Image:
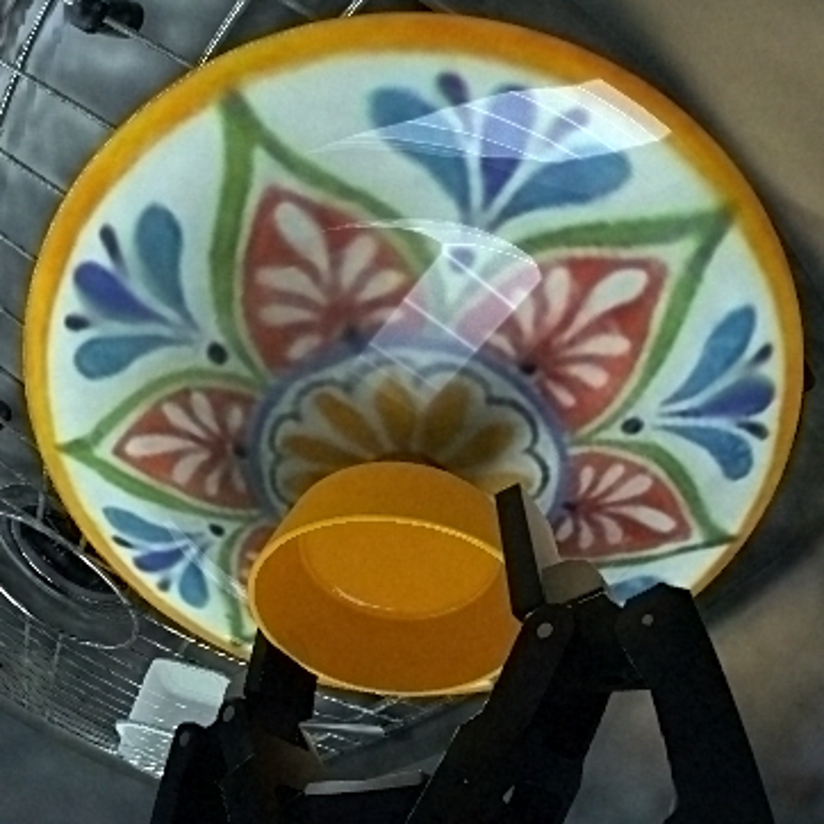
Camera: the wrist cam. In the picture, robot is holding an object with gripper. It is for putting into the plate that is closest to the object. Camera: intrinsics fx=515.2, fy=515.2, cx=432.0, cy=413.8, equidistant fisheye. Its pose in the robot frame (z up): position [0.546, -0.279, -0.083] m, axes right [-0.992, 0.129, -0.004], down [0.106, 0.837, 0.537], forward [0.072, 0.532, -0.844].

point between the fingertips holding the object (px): (399, 544)
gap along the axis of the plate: 1.44 cm
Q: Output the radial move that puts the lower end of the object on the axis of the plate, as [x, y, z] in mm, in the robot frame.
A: [0.2, 0.3, 0.0]
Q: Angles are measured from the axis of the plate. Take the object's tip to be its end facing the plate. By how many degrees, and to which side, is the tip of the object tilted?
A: 2° to the right
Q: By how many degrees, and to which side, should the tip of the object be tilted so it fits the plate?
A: 2° to the left
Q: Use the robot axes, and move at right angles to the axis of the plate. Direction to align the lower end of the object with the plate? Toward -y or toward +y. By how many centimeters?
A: +y, 0.03 cm
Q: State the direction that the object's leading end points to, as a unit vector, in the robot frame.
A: [-0.03, 0.05, -1.00]
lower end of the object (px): (399, 548)
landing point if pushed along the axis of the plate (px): (402, 515)
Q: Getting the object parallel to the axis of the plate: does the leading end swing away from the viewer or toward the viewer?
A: toward
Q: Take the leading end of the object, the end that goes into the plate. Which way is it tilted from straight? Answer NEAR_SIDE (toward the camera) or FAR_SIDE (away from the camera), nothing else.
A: FAR_SIDE
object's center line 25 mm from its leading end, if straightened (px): (395, 617)
